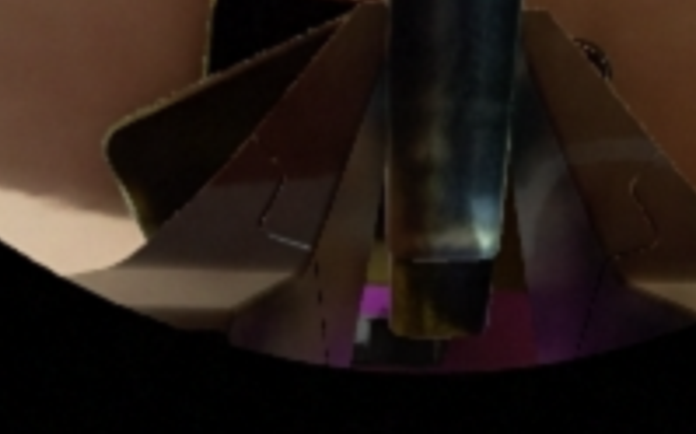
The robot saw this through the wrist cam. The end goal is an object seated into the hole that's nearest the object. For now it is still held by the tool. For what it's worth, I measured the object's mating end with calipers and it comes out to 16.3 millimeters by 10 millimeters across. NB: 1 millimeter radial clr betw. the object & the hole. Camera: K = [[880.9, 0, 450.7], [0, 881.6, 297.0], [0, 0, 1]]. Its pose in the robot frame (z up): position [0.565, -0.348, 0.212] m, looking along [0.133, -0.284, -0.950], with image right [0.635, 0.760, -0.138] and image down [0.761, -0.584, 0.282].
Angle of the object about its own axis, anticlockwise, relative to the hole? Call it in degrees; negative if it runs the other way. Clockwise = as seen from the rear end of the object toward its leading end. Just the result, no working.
5
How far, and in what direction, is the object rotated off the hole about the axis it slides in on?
5 degrees counterclockwise
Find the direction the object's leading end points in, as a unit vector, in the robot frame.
[0.65, -0.67, -0.36]
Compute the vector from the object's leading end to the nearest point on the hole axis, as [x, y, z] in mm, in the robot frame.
[-6.6, -6.1, -0.6]
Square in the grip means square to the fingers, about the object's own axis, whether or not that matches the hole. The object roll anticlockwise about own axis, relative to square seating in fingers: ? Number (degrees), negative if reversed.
3
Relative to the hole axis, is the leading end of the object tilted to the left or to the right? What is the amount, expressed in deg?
0°
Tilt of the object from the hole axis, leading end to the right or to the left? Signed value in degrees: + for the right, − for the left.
0
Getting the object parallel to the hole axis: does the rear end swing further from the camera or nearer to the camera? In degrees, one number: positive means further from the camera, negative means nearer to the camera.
-1
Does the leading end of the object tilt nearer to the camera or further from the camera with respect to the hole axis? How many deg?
Nearer, 1°
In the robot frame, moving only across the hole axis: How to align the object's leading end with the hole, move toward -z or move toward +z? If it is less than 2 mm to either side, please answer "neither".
neither
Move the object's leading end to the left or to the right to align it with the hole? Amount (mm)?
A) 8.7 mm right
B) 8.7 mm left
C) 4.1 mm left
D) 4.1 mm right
B
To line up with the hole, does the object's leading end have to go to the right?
No
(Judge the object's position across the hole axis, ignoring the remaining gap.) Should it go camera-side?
No.
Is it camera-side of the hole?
Yes.
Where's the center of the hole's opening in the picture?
(386, 340)
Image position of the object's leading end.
(437, 322)
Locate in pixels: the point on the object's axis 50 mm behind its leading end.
(452, 35)
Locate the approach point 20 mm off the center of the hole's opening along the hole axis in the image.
(385, 248)
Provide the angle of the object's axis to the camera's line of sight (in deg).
50°
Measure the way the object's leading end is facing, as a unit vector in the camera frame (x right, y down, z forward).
[-0.05, 0.78, 0.62]
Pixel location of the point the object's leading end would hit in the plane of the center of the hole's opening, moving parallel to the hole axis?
(436, 350)
